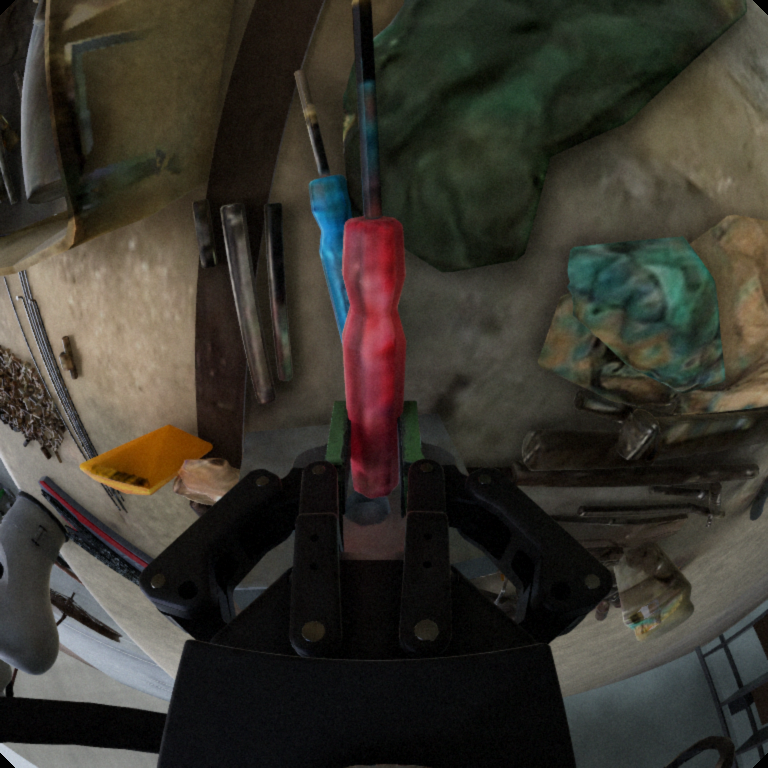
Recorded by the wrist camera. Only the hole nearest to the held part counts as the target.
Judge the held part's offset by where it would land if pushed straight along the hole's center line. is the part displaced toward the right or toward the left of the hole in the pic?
toward the right
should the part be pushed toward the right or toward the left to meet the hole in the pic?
toward the left
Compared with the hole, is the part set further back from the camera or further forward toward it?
Further back
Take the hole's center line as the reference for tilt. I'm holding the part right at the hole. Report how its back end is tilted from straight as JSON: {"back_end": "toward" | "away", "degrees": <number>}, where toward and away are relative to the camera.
{"back_end": "toward", "degrees": 3}
